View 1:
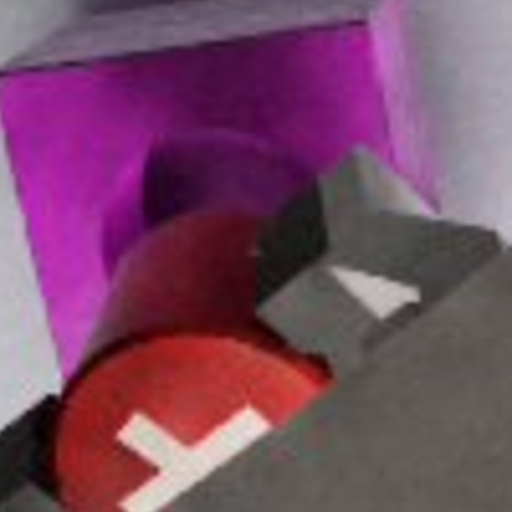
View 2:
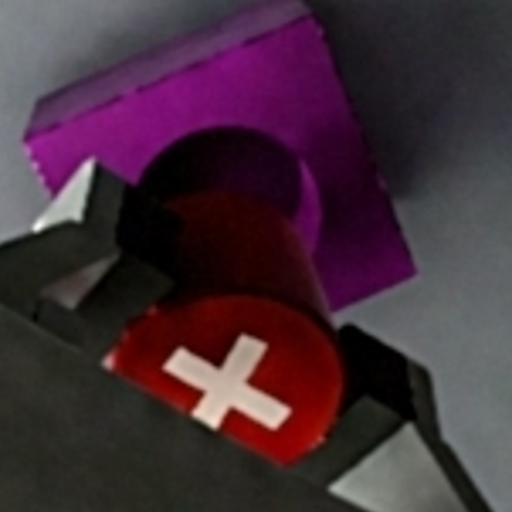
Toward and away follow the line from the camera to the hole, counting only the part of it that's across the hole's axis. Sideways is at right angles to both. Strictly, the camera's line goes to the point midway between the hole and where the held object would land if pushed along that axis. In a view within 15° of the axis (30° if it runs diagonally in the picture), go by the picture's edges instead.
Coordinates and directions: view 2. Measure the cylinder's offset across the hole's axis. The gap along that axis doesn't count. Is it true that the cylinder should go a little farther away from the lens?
No
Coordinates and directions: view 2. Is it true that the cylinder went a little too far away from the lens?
Yes
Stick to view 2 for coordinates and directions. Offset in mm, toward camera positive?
-4.5 mm
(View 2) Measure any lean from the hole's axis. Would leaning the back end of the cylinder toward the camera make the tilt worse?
No
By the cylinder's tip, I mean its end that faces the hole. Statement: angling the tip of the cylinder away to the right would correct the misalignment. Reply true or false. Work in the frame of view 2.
false
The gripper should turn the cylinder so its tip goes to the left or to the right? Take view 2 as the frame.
So the tip goes to the left.
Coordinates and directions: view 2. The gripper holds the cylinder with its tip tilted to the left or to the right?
The tip is tilted to the right.
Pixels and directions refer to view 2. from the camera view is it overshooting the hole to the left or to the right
to the left
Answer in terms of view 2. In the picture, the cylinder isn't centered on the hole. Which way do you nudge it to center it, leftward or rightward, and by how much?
Rightward, 4.4 mm
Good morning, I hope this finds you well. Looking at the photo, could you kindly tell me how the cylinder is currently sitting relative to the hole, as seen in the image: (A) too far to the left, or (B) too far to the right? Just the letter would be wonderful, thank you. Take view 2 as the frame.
A
